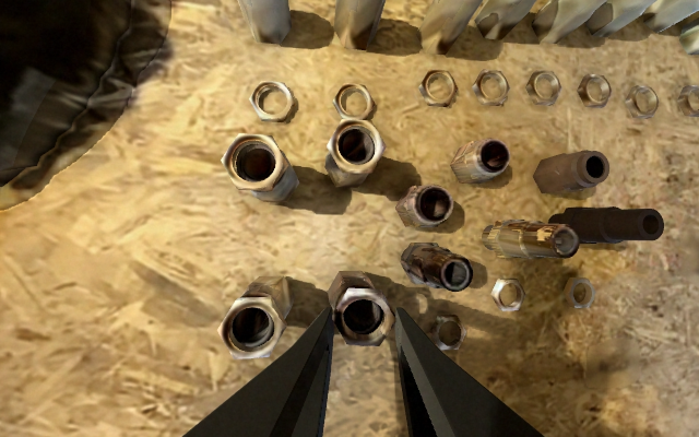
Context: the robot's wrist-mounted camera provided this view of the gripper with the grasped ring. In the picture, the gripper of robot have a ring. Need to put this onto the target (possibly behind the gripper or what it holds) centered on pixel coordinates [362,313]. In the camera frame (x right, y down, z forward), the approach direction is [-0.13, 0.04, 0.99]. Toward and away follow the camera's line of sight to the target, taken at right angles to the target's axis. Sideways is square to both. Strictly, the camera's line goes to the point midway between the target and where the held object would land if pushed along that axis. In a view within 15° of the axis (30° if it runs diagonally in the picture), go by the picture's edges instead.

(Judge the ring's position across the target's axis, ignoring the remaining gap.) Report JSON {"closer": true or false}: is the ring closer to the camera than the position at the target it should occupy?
{"closer": true}
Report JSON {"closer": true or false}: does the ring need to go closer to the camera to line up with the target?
{"closer": false}
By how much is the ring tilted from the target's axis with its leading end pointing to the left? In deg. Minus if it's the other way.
-14
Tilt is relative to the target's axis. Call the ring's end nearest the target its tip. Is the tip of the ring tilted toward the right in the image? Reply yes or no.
yes
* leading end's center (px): (363, 315)
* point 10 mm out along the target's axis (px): (366, 321)
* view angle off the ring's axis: 29°
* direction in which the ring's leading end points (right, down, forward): [0.06, -0.12, 0.99]
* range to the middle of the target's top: 12.2 cm
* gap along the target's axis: 6.3 mm
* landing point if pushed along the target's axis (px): (361, 310)
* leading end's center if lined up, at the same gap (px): (364, 318)
